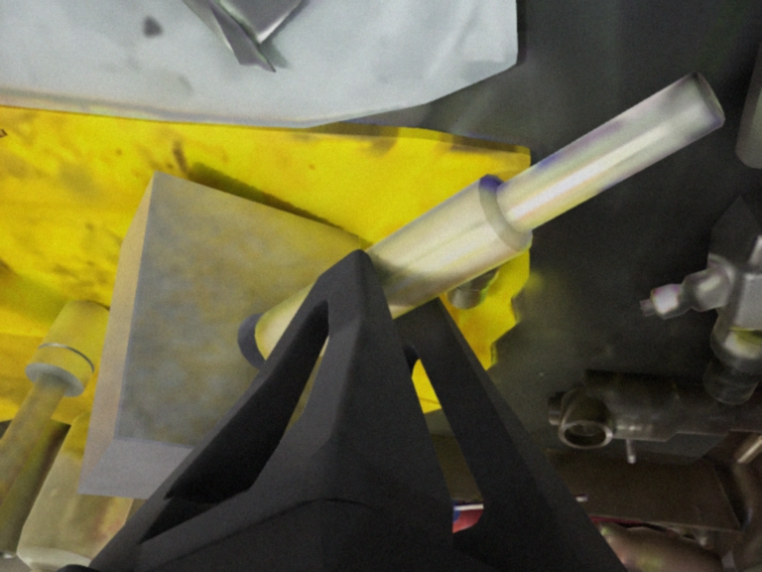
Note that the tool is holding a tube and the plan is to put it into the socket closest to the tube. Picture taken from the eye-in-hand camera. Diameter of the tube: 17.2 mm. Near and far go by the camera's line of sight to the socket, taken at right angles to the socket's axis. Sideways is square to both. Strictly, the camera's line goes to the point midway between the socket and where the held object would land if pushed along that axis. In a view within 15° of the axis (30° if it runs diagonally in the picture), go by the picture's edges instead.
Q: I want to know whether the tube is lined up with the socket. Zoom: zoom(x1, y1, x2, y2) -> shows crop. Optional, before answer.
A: zoom(170, 90, 460, 380)
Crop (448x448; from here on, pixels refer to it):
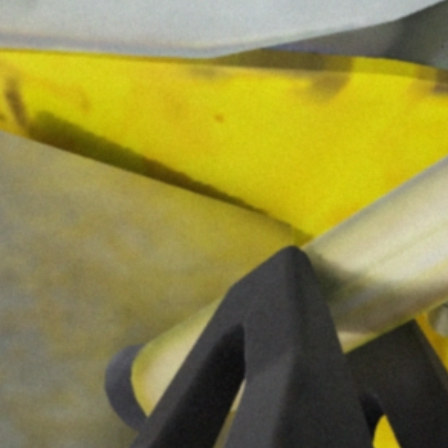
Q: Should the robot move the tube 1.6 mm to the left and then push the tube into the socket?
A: No. Tilt the tube's back end 13 degrees to the left, pivoting on its leading end. Then make that move, and push it straight in.
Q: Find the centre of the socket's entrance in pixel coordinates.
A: (155, 390)
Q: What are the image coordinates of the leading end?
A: (170, 386)
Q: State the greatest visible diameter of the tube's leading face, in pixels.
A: 99
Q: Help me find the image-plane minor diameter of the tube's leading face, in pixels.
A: 74
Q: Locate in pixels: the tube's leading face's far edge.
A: (194, 358)
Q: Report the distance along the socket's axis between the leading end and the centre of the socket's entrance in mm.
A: 4.1 mm
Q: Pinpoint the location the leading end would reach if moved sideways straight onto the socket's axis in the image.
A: (164, 379)
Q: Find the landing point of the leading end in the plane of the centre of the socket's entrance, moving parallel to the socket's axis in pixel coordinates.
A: (160, 397)
